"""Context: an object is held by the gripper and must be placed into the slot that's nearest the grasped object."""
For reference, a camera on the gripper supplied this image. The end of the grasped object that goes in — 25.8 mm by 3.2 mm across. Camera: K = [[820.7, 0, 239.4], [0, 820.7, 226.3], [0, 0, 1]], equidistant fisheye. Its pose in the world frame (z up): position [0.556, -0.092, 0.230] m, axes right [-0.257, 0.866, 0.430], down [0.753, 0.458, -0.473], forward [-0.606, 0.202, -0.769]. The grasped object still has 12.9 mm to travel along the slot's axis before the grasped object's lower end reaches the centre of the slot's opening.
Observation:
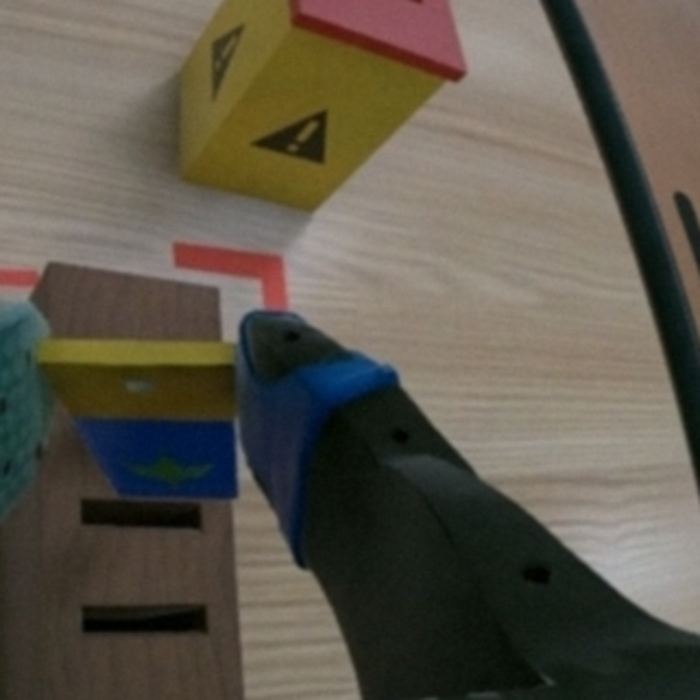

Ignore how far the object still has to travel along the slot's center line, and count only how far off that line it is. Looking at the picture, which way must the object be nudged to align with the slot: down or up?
Down
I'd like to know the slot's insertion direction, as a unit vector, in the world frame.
[0.00, 0.00, -1.00]
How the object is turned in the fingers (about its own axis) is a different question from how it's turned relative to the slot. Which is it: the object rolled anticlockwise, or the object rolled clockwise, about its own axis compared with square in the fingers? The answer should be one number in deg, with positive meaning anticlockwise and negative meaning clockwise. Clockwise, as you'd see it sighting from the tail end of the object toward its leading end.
-1
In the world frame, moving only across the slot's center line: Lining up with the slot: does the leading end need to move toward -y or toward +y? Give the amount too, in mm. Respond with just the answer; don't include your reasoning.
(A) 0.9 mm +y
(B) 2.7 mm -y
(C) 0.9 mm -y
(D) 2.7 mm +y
B
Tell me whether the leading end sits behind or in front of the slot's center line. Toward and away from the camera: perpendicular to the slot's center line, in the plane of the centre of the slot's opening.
behind
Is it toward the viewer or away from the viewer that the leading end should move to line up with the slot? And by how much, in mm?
toward, 5.1 mm
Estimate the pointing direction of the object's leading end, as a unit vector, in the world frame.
[-0.12, 0.42, -0.90]
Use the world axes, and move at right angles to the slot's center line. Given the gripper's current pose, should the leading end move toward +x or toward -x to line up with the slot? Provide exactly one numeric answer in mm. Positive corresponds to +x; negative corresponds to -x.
4.5
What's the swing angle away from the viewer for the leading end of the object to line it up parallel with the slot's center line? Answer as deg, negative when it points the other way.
-22
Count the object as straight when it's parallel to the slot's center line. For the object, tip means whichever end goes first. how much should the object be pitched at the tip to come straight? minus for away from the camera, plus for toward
+22°
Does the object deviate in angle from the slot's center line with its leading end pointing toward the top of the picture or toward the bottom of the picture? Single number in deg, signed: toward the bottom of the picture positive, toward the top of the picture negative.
14
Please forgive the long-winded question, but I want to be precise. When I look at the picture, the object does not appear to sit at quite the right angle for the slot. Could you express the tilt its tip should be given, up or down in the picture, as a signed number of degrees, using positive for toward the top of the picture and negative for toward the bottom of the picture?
+14°
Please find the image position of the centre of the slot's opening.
(141, 515)
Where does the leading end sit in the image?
(178, 491)
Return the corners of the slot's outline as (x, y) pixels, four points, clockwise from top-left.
(78, 497), (200, 504), (201, 531), (78, 526)
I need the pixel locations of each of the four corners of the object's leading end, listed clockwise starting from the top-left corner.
(119, 482), (239, 485), (239, 499), (118, 496)
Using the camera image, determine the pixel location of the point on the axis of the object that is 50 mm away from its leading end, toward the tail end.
(154, 417)
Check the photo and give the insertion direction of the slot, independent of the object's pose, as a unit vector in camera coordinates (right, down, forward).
[-0.43, 0.47, 0.77]
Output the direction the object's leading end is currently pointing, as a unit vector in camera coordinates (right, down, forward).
[0.01, 0.53, 0.85]
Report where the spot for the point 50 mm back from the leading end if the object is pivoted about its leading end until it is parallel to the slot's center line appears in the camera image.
(291, 429)
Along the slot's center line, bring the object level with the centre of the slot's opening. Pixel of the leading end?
(157, 502)
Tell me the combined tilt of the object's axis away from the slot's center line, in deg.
26 degrees
